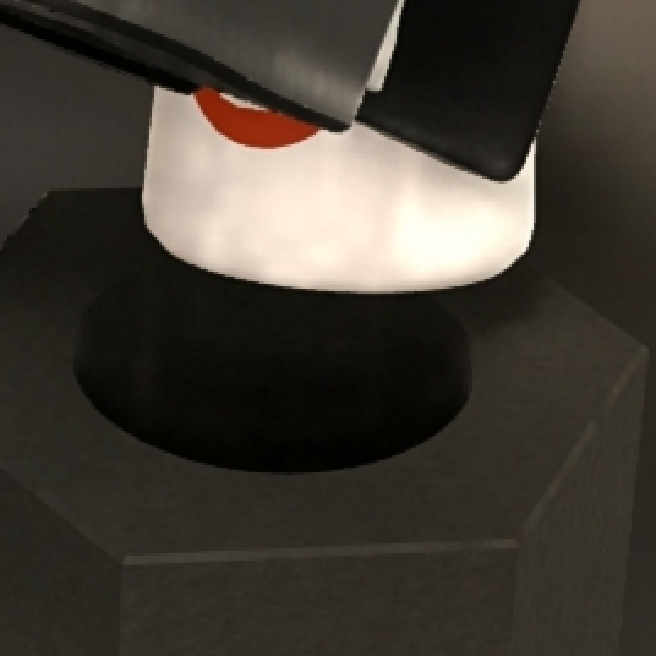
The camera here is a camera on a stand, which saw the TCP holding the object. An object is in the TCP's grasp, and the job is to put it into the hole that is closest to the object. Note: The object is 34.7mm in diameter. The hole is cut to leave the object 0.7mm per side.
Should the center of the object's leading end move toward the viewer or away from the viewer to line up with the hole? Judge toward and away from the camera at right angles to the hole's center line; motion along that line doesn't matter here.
toward
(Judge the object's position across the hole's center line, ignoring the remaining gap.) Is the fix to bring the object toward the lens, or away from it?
Toward the lens, 3 mm.
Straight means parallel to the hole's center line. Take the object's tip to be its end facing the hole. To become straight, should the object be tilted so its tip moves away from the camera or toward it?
It should be tilted so its tip moves away from the camera.
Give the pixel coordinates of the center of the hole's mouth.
[273, 357]
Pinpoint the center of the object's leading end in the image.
[335, 252]
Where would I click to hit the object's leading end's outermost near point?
[333, 299]
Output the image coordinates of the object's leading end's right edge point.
[521, 263]
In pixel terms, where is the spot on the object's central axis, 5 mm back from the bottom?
[339, 197]
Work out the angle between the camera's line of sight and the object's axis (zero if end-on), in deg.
75.7
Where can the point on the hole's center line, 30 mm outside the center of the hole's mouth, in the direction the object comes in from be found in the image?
[290, 68]
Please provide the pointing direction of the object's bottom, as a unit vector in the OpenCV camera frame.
[-0.06, 0.96, 0.29]
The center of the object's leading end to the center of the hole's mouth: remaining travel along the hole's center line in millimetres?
10 mm
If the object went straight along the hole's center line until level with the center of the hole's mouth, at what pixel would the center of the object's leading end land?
[329, 343]
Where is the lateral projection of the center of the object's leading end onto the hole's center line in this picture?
[278, 266]
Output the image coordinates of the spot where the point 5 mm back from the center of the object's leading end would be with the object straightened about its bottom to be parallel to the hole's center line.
[338, 204]
